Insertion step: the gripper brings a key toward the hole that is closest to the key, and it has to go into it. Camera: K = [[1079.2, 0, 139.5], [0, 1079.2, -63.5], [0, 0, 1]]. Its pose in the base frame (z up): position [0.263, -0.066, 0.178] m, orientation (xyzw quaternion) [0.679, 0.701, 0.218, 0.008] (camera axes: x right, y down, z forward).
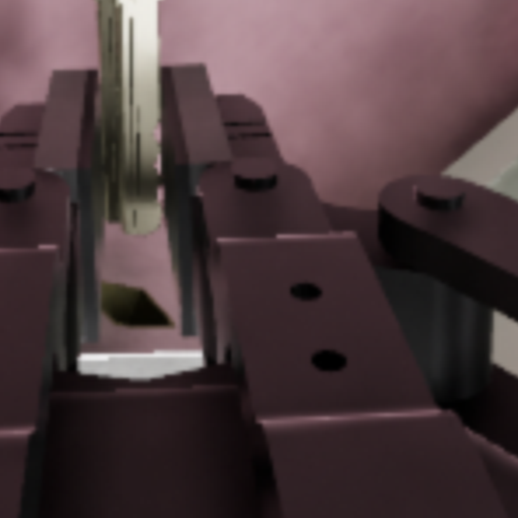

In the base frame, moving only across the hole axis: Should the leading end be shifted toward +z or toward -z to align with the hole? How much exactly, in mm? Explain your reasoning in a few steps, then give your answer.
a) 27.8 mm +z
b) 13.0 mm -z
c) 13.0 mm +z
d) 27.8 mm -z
Move to the right ≈ 3.0 mm, along [0.23, 0.86, 0.46]
Move away from the viewer ≈ -13.0 mm, along [0.12, 0.45, -0.89]
z: 3.0 × 0.46 + -13.0 × -0.89 = 13.0 mm
So: c

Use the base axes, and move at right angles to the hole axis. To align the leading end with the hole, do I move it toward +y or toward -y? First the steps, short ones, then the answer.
Move to the right ≈ 3.0 mm, along [0.23, 0.86, 0.46]
Move away from the viewer ≈ -13.0 mm, along [0.12, 0.45, -0.89]
y: 3.0 × 0.86 + -13.0 × 0.45 = -3.3 mm
So: -y

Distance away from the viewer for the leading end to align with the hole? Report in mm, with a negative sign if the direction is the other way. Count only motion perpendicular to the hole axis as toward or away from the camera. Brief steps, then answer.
Leading end at (132, 228), hole at (126, 303)
Gap along the axis ≈ 4.3 mm
Pushed straight in, it lands at (123, 253)
Its miss has a component of 45.7 px away from the viewer
Scale that way ≈ 3.51 px/mm
Offset = 45.7 / 3.51 = 13.0 mm
So: -13.0

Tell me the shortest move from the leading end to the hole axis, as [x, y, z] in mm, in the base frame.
[-0.9, -3.2, 12.9]

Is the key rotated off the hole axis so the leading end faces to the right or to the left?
Right

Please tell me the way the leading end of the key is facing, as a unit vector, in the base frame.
[0.99, 0.07, 0.11]

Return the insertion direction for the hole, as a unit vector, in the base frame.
[0.97, -0.26, 0.00]

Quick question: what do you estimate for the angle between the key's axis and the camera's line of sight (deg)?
62 degrees

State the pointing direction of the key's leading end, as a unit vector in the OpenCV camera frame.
[0.02, 0.97, 0.23]
